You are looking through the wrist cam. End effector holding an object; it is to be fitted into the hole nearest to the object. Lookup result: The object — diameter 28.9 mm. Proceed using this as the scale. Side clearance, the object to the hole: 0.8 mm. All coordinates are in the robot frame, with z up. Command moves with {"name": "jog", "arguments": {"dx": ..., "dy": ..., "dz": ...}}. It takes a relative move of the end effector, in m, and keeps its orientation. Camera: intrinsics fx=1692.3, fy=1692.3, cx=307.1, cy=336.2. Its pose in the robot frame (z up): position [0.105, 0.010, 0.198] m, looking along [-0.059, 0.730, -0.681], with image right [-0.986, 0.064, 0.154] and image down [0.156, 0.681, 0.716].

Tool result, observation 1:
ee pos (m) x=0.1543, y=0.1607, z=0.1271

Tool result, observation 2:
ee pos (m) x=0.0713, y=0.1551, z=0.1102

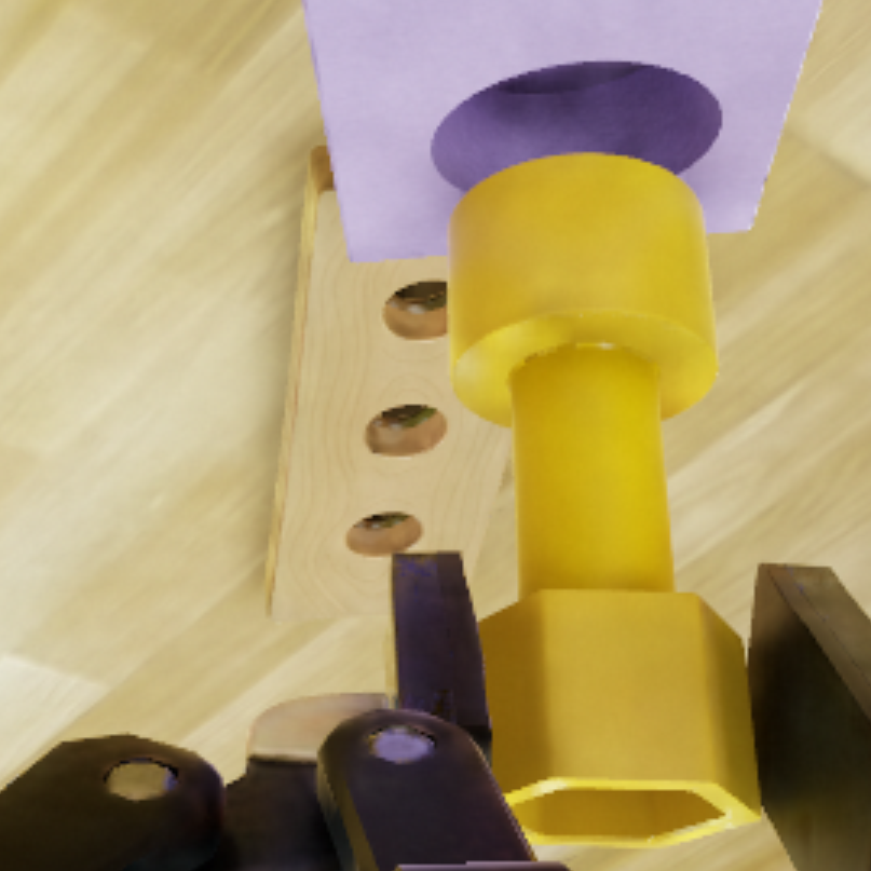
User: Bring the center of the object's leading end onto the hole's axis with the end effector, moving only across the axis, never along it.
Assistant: {"name": "jog", "arguments": {"dx": 0.0018, "dy": -0.0149, "dz": 0.0053}}

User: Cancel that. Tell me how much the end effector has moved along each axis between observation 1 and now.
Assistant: x=-0.0830, y=-0.0056, z=-0.0169

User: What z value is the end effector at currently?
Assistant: 0.1102

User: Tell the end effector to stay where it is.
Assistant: {"name": "jog", "arguments": {"dx": 0.0000, "dy": 0.0000, "dz": 0.0000}}
